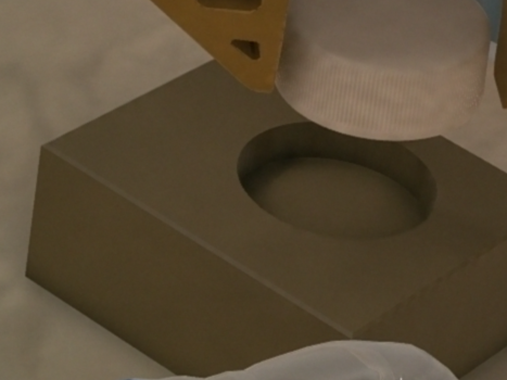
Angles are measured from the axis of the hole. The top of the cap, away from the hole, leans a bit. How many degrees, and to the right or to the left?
3° to the left

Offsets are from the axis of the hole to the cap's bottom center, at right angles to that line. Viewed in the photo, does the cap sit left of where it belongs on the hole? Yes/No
No

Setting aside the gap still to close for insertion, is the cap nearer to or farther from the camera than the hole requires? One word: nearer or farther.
nearer

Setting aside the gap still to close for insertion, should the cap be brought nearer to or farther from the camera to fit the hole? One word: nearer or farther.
farther
